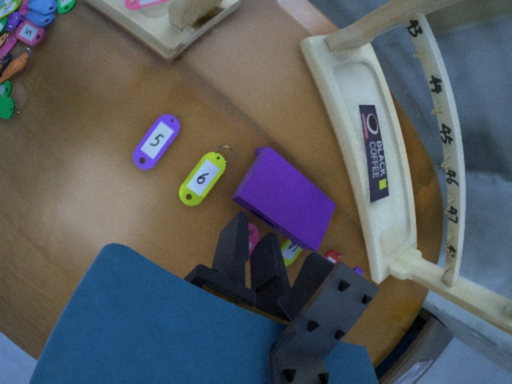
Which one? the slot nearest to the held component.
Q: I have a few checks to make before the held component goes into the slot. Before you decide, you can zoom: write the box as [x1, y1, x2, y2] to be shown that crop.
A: [220, 160, 320, 260]
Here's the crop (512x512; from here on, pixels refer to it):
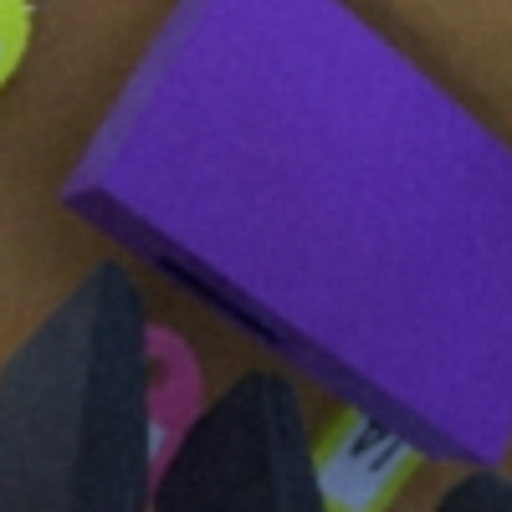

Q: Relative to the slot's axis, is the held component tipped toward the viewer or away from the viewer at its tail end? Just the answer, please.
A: Away

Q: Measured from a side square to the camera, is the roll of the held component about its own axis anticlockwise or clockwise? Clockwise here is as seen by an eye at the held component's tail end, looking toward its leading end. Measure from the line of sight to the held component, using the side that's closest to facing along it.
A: Clockwise

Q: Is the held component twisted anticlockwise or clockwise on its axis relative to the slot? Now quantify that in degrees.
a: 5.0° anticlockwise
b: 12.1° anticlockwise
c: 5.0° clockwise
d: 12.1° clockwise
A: d

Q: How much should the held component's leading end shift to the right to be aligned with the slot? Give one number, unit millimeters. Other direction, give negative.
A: 4.1

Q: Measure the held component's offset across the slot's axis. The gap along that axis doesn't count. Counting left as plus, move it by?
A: -4.1 mm

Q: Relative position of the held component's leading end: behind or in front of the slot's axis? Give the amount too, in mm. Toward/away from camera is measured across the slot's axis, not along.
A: Unclear from this view: probably between 1.0 mm behind and 11.0 mm behind. I'd look again from closer, or from another side.

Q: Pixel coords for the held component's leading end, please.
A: (170, 332)

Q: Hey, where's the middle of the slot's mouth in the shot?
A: (221, 301)

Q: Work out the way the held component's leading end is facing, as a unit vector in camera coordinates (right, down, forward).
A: [0.48, -0.82, 0.31]

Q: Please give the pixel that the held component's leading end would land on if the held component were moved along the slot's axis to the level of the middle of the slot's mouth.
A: (192, 293)

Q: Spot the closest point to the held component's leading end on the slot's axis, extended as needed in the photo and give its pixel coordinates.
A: (199, 341)
